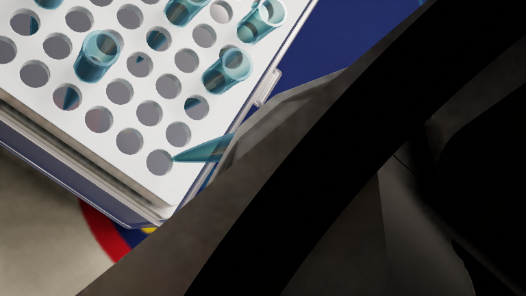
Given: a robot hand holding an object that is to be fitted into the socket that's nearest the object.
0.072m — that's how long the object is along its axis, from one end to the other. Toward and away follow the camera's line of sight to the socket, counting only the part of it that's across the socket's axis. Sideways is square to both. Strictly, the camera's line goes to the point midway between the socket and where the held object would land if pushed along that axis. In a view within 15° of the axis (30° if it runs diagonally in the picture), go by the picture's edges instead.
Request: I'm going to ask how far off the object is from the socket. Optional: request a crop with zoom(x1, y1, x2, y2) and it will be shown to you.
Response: zoom(120, 100, 230, 210)
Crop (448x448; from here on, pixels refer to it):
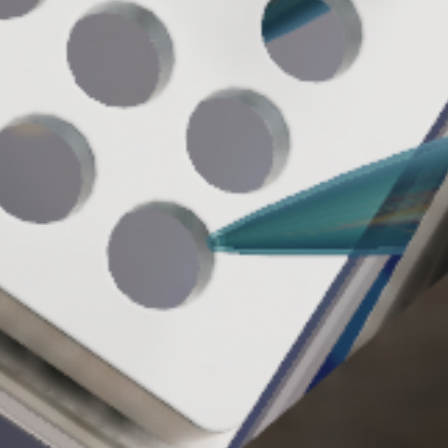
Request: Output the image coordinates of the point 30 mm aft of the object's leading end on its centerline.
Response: (391, 206)
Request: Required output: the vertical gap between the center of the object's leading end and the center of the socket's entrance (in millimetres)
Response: 4.9 mm
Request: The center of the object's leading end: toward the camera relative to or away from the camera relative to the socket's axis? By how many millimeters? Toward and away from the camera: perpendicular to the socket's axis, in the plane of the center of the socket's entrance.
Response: away, 2.5 mm
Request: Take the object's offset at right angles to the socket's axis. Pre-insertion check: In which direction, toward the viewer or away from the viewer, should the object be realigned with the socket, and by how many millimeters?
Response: Toward the viewer, 2.5 mm
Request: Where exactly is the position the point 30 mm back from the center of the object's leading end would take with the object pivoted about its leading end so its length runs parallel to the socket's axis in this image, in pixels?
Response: (358, 169)
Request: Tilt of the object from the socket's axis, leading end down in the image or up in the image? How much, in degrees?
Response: up, 6°
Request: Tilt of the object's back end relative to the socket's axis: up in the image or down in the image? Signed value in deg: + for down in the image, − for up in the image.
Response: 6
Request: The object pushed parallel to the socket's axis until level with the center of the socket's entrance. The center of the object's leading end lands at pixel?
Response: (197, 251)
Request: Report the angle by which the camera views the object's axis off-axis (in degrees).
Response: 21°
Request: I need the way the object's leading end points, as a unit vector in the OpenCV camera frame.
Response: [-0.48, 0.09, 0.87]
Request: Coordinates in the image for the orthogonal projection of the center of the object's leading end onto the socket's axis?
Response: (179, 245)
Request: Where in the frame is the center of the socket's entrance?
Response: (161, 255)
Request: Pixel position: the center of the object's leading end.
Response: (216, 242)
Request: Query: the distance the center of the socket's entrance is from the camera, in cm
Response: 18.5 cm
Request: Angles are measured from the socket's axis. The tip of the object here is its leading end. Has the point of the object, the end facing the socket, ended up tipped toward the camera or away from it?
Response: Toward the camera
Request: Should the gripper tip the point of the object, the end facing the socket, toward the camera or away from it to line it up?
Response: Away from it
